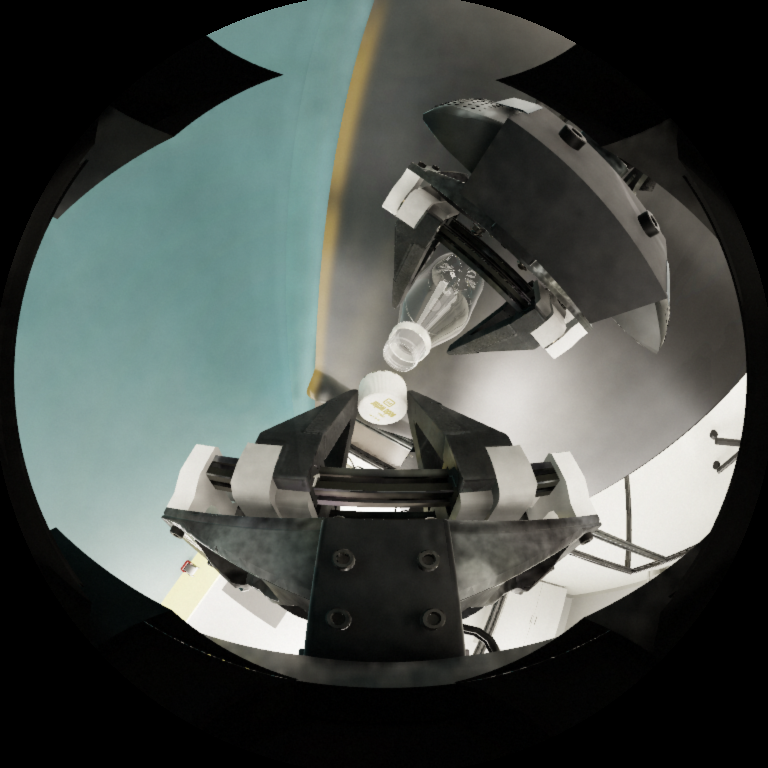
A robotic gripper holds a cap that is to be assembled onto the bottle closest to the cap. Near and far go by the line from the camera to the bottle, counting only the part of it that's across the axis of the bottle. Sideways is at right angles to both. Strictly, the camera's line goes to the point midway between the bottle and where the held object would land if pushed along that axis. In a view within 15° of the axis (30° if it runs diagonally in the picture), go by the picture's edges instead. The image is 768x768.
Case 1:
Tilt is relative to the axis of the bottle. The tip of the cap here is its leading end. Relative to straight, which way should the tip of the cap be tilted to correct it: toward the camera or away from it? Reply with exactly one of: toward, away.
toward
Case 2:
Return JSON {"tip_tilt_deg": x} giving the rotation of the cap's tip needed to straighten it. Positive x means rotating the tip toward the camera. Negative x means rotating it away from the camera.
{"tip_tilt_deg": 12}
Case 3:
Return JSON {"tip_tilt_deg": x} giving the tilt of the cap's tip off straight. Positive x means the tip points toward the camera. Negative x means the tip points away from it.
{"tip_tilt_deg": -12}
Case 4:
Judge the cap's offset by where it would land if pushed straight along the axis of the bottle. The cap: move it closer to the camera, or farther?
Closer
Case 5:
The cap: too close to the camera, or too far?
Too far
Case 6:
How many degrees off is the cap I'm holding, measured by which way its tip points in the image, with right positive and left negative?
-23°
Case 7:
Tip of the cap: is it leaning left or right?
Left.
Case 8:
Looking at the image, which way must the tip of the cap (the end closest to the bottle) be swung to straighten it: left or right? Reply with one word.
right
